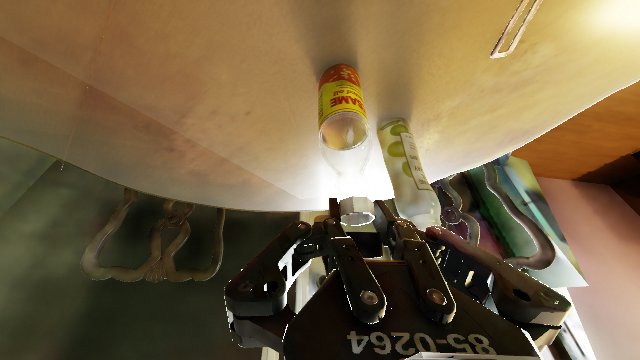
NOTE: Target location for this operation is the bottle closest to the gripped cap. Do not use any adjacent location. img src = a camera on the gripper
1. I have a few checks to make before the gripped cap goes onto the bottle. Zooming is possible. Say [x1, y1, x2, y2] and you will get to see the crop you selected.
[320, 200, 420, 300]
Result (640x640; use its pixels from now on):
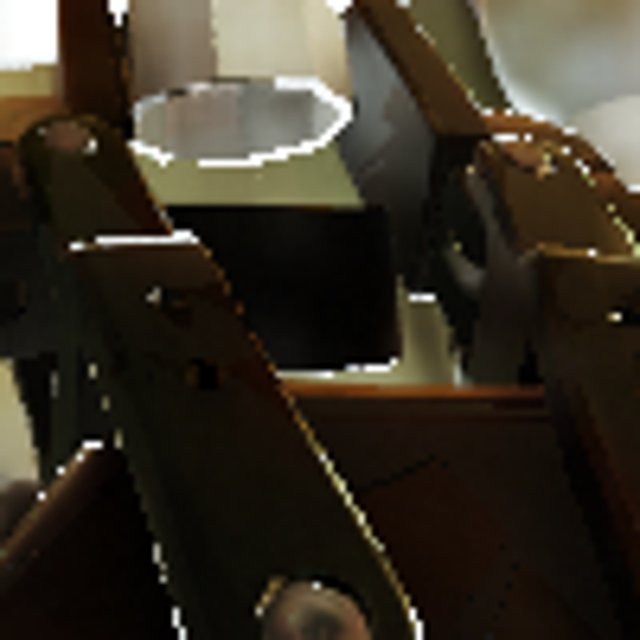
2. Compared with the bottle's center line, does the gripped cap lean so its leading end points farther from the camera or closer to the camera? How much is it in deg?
17.4° closer
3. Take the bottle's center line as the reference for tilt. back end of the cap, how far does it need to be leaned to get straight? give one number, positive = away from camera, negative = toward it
-17.4°
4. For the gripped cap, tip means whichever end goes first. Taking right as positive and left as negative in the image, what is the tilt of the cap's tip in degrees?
5.1°
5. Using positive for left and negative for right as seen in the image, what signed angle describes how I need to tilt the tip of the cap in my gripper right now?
5.1°
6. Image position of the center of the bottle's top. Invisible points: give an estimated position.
[235, 124]
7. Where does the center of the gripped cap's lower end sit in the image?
[242, 203]
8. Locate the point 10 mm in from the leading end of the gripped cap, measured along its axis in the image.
[245, 289]
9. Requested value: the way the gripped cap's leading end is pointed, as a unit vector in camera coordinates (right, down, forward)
[0.01, -0.96, 0.26]
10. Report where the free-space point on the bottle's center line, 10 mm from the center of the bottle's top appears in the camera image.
[244, 201]
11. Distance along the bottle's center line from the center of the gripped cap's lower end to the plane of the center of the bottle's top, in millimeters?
10.1 mm
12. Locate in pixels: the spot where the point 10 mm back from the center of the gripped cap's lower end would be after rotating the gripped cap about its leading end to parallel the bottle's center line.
[252, 286]
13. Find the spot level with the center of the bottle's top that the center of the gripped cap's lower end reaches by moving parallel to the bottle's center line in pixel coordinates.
[232, 124]
